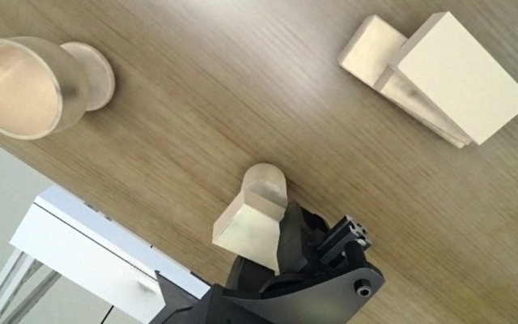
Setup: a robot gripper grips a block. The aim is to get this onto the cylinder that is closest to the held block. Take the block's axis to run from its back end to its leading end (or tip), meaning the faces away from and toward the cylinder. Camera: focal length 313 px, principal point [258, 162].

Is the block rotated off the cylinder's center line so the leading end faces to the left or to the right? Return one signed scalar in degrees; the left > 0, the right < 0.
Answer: 6.4
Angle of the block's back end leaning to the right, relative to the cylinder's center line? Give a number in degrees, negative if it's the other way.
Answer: 6.4
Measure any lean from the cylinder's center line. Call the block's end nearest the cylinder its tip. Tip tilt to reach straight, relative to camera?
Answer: 9.1° away from the camera.
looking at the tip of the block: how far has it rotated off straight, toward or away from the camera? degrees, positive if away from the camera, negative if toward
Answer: -9.1°
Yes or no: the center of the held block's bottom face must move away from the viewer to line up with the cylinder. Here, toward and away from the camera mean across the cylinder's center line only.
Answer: No
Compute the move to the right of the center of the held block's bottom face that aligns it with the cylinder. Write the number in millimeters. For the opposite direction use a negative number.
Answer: -7.2
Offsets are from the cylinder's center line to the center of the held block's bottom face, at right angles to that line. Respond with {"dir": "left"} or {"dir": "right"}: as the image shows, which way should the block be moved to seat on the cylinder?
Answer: {"dir": "left"}
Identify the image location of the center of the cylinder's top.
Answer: [262, 203]
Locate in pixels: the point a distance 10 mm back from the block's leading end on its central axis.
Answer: [275, 242]
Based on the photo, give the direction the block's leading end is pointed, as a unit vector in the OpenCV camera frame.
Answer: [-0.05, -0.51, 0.86]
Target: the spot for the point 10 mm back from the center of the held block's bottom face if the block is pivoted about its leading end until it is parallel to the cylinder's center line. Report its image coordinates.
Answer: [273, 239]
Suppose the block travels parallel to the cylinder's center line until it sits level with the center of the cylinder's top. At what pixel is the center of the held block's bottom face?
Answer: [274, 213]
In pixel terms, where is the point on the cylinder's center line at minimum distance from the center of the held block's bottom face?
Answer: [261, 217]
